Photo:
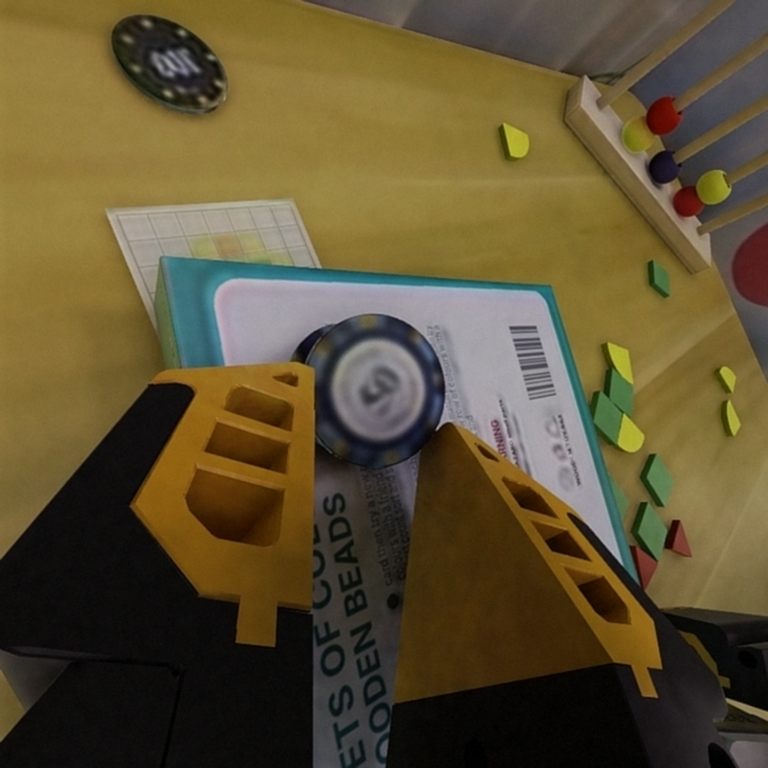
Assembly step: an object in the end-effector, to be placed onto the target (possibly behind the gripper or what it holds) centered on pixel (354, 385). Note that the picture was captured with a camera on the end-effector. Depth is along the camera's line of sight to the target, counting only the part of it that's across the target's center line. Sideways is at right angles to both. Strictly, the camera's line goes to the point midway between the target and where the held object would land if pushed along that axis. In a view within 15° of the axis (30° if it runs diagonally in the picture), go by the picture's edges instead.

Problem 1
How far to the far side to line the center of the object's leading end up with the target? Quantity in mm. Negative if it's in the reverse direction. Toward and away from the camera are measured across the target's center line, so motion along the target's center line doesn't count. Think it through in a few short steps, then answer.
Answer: Leading end at (375, 390), target at (354, 385)
Gap along the axis ≈ 14.6 mm
Pushed straight on, it lands at (350, 401)
Its miss has a component of 9.8 px to the near side
Scale that way ≈ 2.91 px/mm
Offset = 9.8 / 2.91 = 3.4 mm
Answer: +3.4

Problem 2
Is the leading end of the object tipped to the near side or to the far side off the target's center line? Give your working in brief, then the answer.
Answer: Leading end at (375, 390)
10 mm back along its center line: (390, 388)
If it were straight, that would be at (395, 381)
The difference has a component of 7.1 px to the near side
At about 3.31 px/mm, that's 7.1 / 3.31 = 2.1 mm
Its tail end leans asin(2.1 / 10) = 12° that way, so its leading end points to the far side
Answer: far side

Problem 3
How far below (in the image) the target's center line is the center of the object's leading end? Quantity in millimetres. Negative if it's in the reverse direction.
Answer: +3.7

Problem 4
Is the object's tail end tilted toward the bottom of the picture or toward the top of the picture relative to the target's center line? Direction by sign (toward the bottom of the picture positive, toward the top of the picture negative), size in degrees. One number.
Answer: +6

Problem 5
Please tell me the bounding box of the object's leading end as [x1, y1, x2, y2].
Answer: [300, 315, 440, 465]

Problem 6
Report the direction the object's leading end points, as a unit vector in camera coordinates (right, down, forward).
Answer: [-0.39, 0.05, 0.92]
